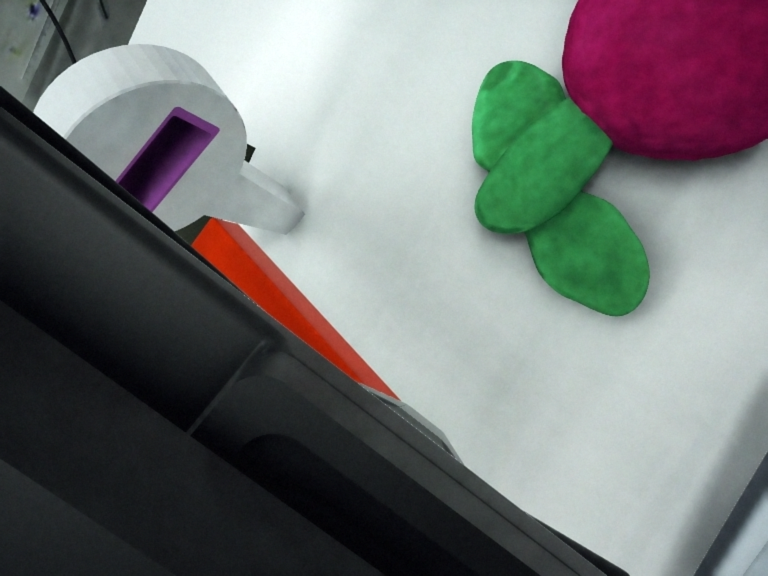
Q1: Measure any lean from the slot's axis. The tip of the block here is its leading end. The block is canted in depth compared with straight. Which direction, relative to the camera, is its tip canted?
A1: Toward the camera

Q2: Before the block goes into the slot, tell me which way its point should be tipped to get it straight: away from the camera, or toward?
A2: Away

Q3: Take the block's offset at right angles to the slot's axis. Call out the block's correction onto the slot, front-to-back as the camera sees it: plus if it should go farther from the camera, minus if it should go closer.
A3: -3.7 mm

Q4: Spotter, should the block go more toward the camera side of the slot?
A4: Yes

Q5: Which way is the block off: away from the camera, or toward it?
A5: away

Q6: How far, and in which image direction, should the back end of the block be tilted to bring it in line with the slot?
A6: 7° to the left

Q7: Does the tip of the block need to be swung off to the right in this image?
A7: Yes.

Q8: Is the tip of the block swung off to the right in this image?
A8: No.

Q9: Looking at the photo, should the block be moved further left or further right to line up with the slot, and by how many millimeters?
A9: Further right, 5.2 mm

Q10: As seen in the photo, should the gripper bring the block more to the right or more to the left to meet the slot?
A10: It should bring it more to the right.

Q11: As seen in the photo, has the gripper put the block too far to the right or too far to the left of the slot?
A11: It has put it too far to the left.
